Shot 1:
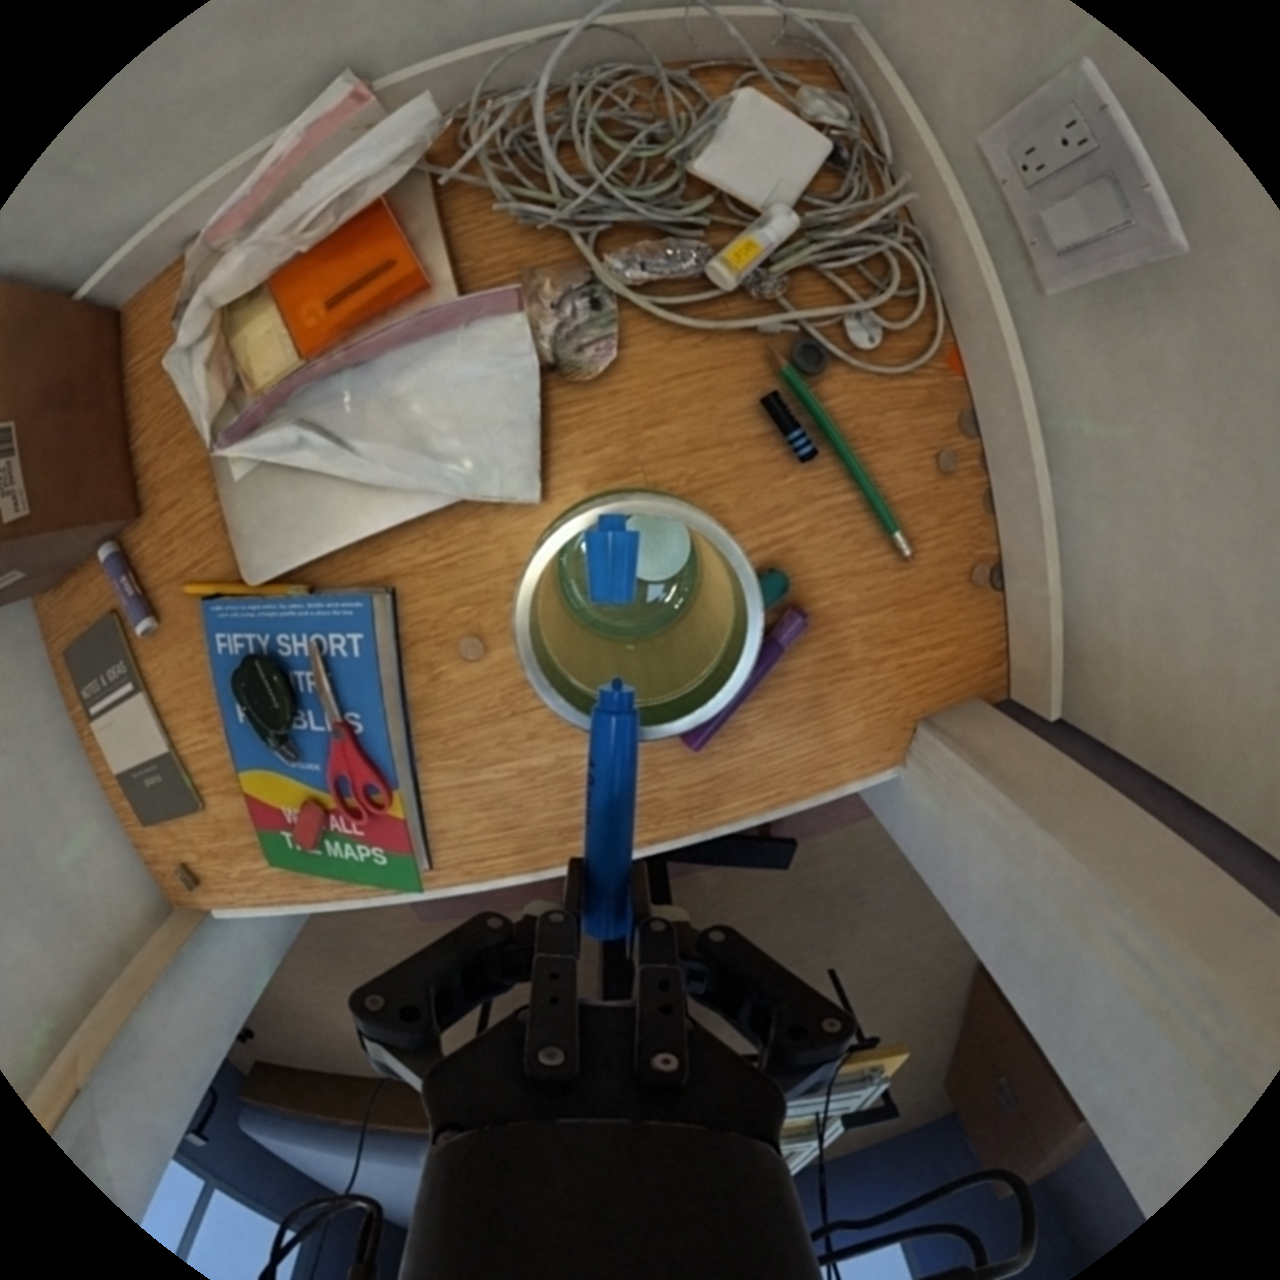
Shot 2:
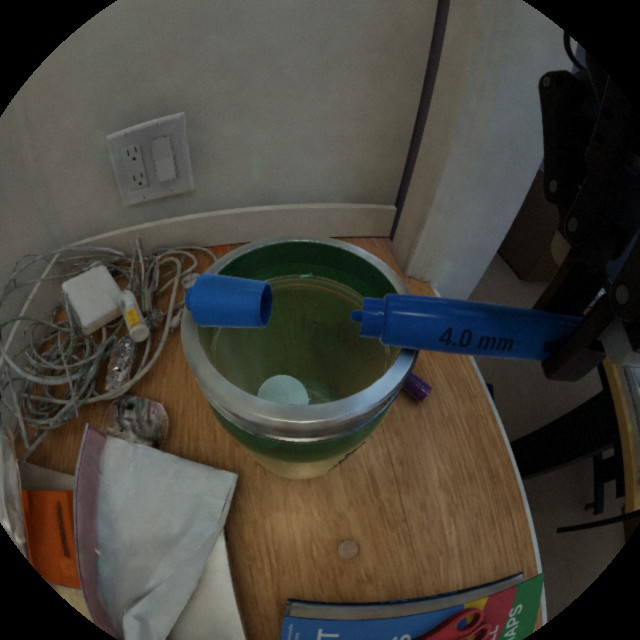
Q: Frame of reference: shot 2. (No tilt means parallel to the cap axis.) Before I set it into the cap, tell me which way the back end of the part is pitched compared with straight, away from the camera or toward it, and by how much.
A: Toward the camera by 5°
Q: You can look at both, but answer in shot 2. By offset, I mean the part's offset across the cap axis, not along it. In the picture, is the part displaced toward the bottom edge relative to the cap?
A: Yes
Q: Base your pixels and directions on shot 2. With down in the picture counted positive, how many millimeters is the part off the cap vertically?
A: 0.7 mm
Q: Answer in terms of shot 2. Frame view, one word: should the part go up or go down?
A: up
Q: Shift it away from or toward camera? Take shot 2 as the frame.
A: Toward
